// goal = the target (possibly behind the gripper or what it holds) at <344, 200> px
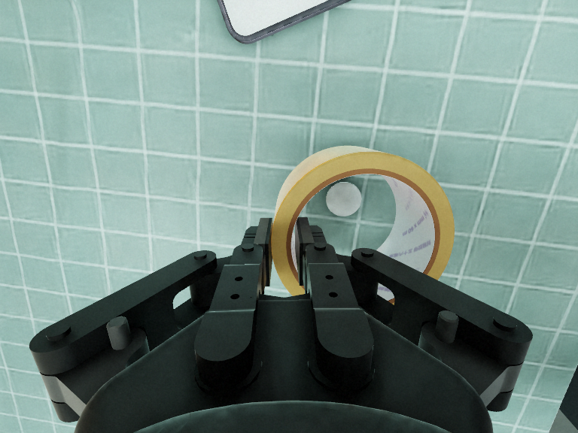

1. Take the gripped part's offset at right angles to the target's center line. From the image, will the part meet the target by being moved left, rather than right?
No

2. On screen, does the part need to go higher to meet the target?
Yes

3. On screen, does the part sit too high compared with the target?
No

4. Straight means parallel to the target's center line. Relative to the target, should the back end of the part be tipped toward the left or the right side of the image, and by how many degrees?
Toward the left side, 6 degrees

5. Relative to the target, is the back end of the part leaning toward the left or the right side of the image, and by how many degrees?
Toward the right side, 6 degrees
